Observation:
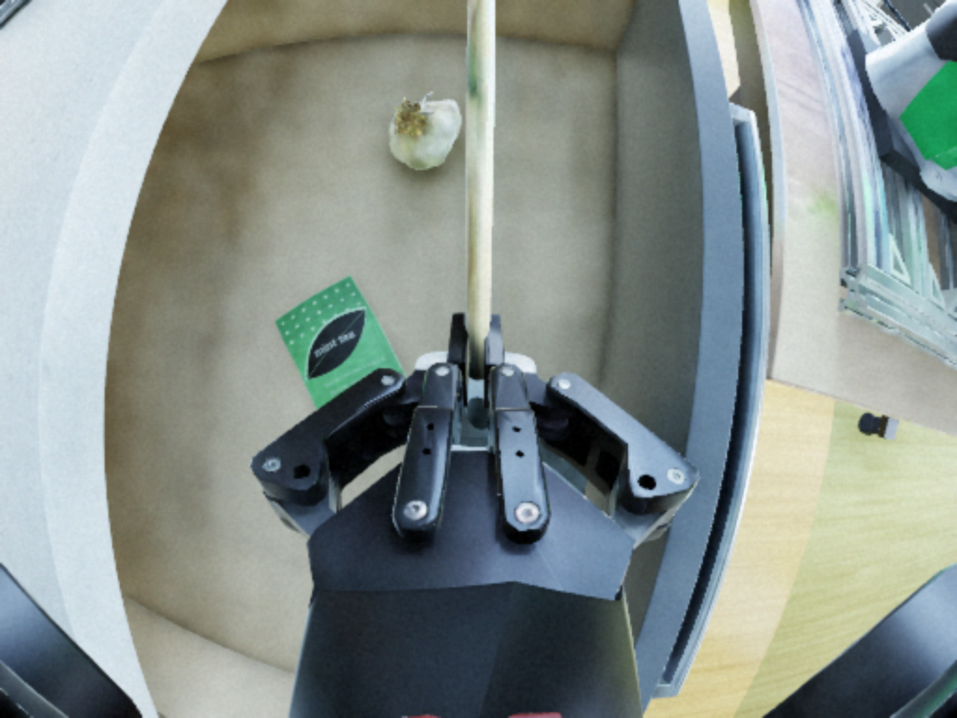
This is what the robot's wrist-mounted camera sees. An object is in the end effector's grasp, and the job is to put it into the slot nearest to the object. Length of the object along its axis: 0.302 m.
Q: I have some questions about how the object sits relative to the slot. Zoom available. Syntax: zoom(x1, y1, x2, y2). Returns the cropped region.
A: zoom(290, 170, 650, 530)
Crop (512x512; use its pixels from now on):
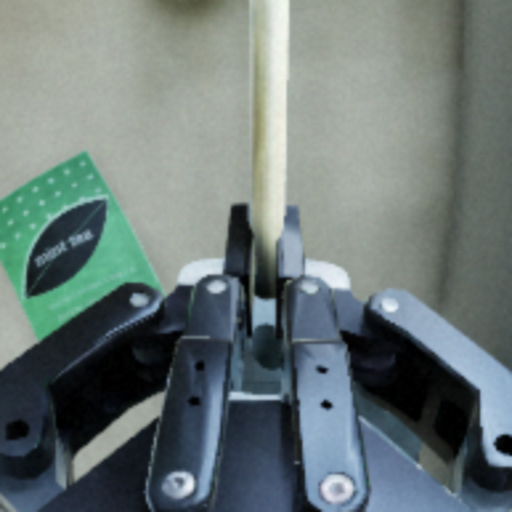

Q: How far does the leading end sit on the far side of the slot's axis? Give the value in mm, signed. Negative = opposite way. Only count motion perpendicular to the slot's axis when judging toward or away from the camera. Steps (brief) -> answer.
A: Leading end at (265, 290), slot at (268, 345)
Gap along the axis ≈ 19.7 mm
Pushed straight in, it lands at (261, 345)
Its miss has a component of 0.3 px to the near side
Scale that way ≈ 1.78 px/mm
Offset = 0.3 / 1.78 = 0.2 mm
=> -0.2

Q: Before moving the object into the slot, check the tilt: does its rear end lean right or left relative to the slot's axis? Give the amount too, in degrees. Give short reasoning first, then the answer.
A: Leading end at (265, 290)
50 mm back along its center line: (267, 120)
If it were straight, that would be at (279, 125)
The difference has a component of 12.7 px left
At about 3.68 px/mm, that's 12.7 / 3.68 = 3.5 mm
Its rear end leans asin(3.5 / 50) = 4° that way, so its leading end points right
=> 4° left

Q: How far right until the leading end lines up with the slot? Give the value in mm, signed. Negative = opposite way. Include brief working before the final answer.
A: Leading end at (265, 290), slot at (268, 345)
Gap along the axis ≈ 19.7 mm
Pushed straight in, it lands at (261, 345)
Its miss has a component of 7.4 px left
Scale that way ≈ 3.17 px/mm
Offset = 7.4 / 3.17 = 2.3 mm
=> 2.3

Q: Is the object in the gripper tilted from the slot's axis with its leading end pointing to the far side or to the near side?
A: Near side
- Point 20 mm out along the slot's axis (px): (273, 290)
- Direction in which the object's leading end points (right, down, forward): [-0.01, 0.95, 0.32]
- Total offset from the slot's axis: 2.3 mm
